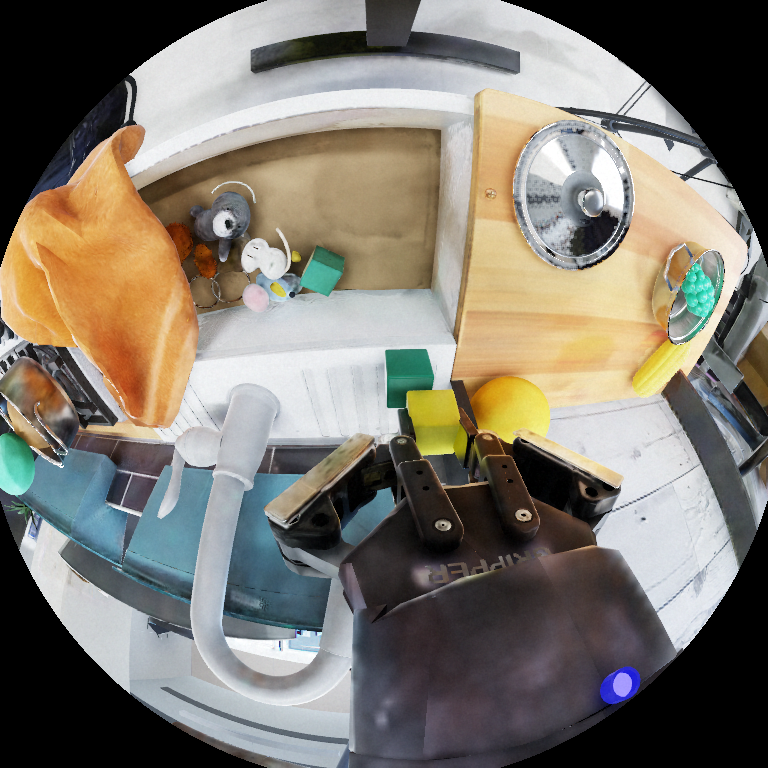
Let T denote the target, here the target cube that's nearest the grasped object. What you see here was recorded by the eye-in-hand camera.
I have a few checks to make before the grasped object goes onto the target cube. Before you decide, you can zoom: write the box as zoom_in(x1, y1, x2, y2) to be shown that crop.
zoom_in(350, 330, 480, 460)
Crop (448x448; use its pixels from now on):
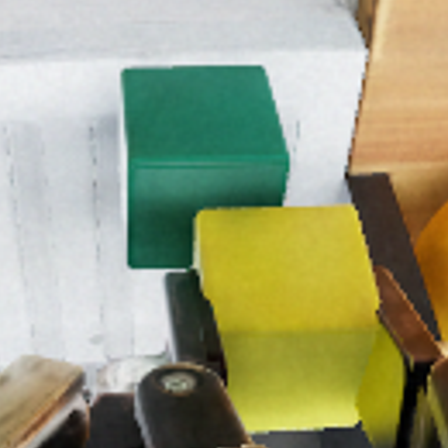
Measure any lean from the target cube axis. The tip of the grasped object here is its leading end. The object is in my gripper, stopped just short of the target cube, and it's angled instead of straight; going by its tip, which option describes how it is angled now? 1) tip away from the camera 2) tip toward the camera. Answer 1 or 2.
1
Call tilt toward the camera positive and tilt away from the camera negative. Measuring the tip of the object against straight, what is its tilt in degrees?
-4°
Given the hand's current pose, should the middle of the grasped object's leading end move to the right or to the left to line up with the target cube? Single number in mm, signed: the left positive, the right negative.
10
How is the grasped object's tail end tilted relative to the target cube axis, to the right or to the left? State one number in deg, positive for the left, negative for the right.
2
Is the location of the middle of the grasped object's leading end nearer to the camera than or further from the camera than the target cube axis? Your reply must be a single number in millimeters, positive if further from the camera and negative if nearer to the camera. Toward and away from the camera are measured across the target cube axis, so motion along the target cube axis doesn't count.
9
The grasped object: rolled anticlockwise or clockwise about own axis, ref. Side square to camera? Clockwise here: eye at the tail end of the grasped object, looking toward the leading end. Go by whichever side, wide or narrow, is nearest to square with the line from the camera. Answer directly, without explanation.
clockwise
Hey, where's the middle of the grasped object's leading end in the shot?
(270, 260)
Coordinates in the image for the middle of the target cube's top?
(206, 220)
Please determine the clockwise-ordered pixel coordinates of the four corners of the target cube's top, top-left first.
(129, 166), (295, 161), (274, 268), (126, 274)
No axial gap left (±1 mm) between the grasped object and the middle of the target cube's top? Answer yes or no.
no
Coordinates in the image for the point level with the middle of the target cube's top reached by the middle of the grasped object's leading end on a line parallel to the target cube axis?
(266, 240)
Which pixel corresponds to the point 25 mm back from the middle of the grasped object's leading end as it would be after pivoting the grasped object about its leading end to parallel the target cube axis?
(292, 370)
